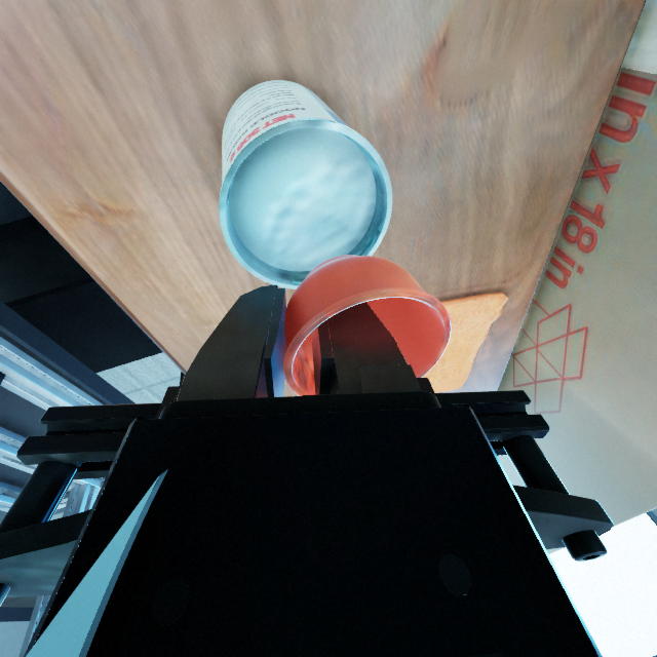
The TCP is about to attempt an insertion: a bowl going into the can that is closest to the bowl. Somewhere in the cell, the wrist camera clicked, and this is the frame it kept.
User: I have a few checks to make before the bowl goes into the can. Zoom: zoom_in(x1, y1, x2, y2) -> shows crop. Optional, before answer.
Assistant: zoom_in(140, 50, 470, 380)
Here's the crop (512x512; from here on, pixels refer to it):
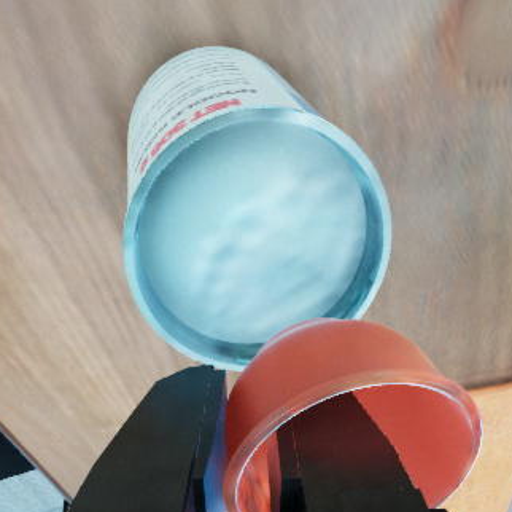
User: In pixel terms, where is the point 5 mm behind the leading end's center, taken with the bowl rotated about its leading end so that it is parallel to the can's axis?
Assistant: (317, 385)
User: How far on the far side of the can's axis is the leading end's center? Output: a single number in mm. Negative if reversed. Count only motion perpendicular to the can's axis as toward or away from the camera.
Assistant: 12.9
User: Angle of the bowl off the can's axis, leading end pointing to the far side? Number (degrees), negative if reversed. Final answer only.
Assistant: 0.3
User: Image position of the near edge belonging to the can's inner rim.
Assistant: (210, 132)
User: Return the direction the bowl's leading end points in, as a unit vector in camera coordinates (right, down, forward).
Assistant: [-0.23, -0.69, 0.69]
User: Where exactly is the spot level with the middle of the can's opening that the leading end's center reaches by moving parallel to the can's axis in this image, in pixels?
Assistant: (284, 306)
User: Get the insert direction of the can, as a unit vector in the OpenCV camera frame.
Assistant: [-0.23, -0.70, 0.68]
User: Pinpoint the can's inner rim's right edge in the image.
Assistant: (382, 213)
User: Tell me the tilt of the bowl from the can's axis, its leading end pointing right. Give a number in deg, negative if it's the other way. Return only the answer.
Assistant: -0.5
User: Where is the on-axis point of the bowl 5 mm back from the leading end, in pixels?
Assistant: (317, 385)
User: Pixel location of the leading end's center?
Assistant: (311, 371)
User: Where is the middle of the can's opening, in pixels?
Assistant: (264, 264)
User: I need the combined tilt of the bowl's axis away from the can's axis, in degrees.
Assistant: 0.6°
